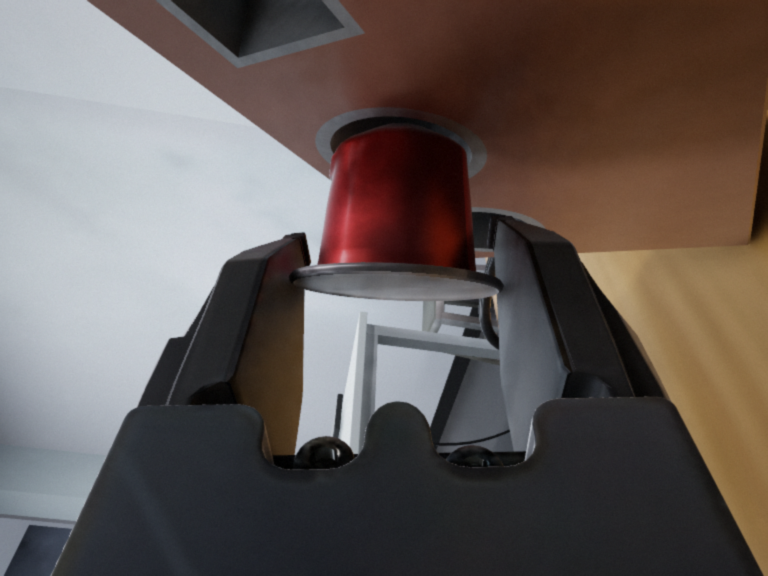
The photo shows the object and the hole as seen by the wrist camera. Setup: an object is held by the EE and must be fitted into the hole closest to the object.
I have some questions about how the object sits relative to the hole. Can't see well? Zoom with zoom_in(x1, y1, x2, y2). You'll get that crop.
zoom_in(200, 0, 670, 470)
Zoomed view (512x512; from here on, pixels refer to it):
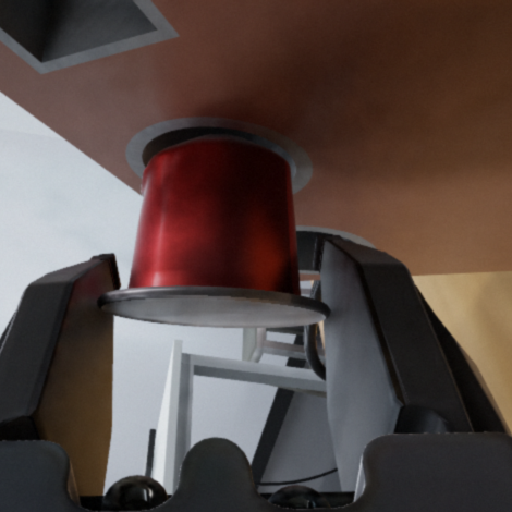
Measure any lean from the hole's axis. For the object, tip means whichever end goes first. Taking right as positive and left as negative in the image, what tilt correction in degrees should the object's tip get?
3.7°
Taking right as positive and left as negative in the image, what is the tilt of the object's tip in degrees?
-3.7°
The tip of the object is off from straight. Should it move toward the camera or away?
away
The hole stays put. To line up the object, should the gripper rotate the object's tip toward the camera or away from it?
Rotate the tip 6.1° away from the camera.
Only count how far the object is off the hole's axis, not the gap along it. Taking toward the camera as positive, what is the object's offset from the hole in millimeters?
10.9 mm
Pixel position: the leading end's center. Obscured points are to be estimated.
[220, 147]
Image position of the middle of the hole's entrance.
[218, 167]
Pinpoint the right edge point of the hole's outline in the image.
[295, 176]
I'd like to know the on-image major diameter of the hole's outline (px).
154 px
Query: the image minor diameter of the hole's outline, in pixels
71 px
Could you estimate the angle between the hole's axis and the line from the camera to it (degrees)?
63.5°
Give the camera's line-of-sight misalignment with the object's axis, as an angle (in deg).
68.0°
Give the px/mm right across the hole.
5.5
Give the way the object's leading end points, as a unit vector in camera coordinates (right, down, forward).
[0.05, -0.99, 0.13]
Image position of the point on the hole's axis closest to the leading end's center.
[217, 176]
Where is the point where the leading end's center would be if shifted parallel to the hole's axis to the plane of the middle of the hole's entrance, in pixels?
[221, 137]
